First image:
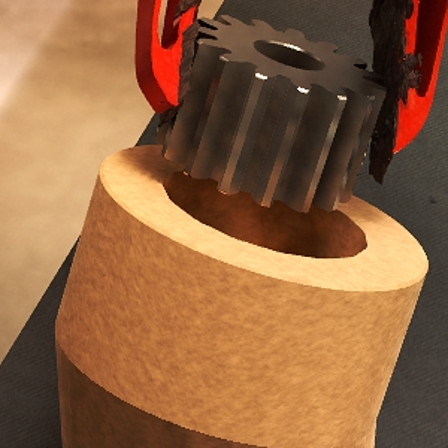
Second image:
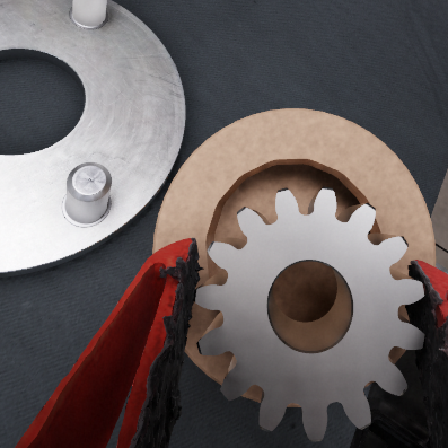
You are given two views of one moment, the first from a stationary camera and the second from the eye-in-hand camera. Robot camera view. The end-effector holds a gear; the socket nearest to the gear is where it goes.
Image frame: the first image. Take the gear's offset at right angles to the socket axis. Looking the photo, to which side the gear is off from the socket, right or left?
Left
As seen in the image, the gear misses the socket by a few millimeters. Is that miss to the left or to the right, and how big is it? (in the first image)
To the left, 5 mm
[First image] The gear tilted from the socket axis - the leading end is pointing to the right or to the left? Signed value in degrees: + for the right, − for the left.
-1
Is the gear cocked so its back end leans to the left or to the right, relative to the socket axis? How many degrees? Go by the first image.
1 deg right
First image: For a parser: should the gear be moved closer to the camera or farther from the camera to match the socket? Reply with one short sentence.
It should be moved closer to the camera.
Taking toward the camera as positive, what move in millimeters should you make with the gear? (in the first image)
7 mm
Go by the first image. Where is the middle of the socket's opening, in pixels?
[265, 212]
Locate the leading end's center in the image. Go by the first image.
[252, 168]
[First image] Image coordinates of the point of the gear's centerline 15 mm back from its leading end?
[273, 102]
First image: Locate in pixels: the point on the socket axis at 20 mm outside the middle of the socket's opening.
[294, 123]
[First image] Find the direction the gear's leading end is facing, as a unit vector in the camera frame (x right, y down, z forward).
[-0.30, 0.89, 0.34]
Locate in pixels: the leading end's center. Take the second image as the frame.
[304, 286]
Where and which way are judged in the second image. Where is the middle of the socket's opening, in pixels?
[293, 247]
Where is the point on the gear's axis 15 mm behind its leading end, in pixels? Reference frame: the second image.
[307, 296]
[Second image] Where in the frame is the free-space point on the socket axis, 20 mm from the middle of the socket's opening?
[295, 254]
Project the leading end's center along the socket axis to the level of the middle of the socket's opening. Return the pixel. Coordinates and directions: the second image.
[303, 282]
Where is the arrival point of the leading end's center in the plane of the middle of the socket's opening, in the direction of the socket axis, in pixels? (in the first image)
[243, 195]
